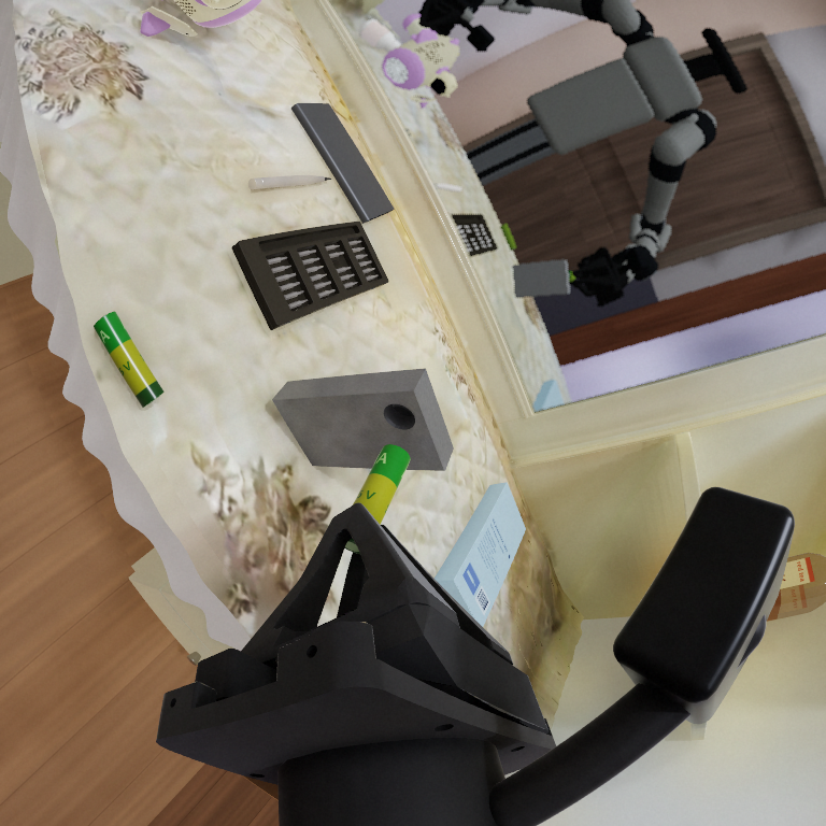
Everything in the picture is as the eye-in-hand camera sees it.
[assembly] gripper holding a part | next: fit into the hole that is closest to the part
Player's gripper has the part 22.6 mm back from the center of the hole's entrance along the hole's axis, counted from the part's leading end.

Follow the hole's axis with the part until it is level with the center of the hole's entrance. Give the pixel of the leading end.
[413, 420]
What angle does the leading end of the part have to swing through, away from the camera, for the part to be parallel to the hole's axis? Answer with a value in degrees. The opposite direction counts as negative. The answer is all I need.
+5
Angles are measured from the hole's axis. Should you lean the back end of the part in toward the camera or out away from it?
toward
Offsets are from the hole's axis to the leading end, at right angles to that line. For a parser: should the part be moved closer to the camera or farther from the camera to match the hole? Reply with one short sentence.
It should be moved farther from the camera.
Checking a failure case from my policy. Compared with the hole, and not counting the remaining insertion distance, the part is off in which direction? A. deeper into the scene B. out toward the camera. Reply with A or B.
B
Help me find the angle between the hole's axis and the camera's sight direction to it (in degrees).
47
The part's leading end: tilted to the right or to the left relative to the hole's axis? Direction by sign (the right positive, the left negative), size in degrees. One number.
0
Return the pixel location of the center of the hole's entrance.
[399, 417]
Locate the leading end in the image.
[397, 452]
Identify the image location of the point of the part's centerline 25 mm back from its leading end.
[375, 495]
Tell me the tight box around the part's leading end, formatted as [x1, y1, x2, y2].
[383, 442, 411, 462]
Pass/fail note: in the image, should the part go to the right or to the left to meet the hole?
To the left
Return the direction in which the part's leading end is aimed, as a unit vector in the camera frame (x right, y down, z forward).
[0.35, -0.69, 0.64]
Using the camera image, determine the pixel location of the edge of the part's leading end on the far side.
[393, 459]
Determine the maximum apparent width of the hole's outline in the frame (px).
34
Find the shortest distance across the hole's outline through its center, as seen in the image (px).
23
